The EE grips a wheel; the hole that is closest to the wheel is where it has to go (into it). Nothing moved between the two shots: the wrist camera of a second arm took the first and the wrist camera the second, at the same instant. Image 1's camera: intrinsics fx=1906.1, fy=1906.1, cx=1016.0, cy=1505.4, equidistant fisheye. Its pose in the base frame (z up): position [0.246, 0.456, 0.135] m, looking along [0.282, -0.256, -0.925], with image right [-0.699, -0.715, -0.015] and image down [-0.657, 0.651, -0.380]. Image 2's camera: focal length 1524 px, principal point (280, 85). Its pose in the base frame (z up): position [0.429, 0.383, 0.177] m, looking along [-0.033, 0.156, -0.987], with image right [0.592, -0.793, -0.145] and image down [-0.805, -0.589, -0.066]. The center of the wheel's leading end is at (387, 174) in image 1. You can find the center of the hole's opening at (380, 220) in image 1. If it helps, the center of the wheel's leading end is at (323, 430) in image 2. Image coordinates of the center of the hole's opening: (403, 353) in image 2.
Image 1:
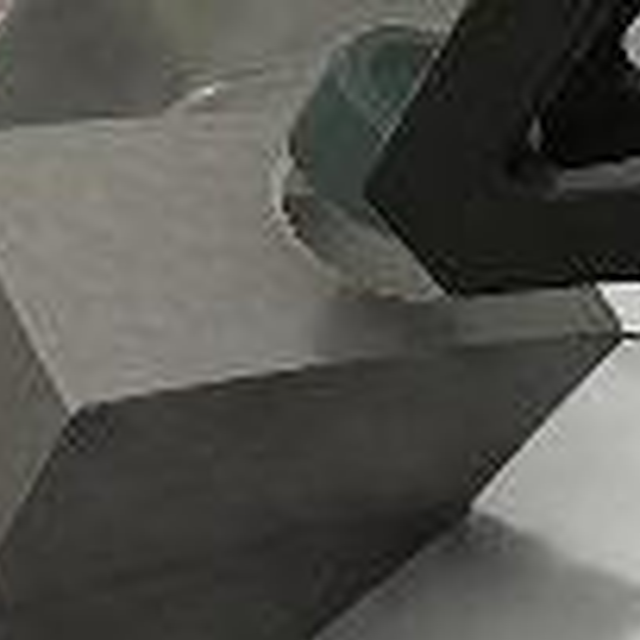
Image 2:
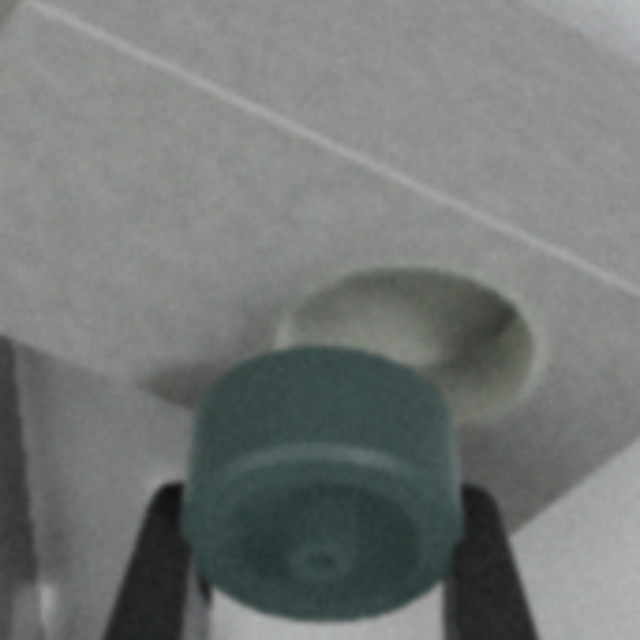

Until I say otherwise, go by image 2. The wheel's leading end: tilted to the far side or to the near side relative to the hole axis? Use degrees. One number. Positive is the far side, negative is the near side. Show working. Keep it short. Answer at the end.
If it were straight, the wheel would be seen about 54° from end-on
It's seen about 49° from end-on
Its tail end leans 54 - 49 = 5° to the near side, so its leading end points to the far side
Answer: 5
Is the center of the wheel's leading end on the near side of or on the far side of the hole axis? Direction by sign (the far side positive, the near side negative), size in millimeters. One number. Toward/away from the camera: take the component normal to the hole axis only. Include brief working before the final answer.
Image 2: leading end at (323, 430), hole at (403, 353)
Image 1: leading end at (387, 174), hole at (380, 220)
Let g be the gap along the axis, d the offset away from image 2's camera, and s the offset to the right in image 2
s ≈ -6.6 mm
In image 2 it looks 6.1 mm out along the axis: 0.78 g + 0.63 d + 0.02 s = 6.1
In image 1 it looks -2.2 mm across the axis (right is positive): 1.0 d + 0.07 s = -2.2
Solving: g = 9.4 mm, d = -1.7 mm
Answer: -1.7
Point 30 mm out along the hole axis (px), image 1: (551, 10)
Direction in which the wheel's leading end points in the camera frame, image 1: [-0.64, 0.26, 0.72]
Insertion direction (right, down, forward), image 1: [-0.69, 0.22, 0.69]
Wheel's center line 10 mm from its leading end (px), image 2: (320, 534)
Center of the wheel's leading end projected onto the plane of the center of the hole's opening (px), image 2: (326, 339)
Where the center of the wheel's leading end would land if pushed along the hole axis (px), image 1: (338, 239)
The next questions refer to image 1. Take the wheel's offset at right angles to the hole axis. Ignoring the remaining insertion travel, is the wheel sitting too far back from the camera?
No.
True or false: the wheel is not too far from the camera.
True
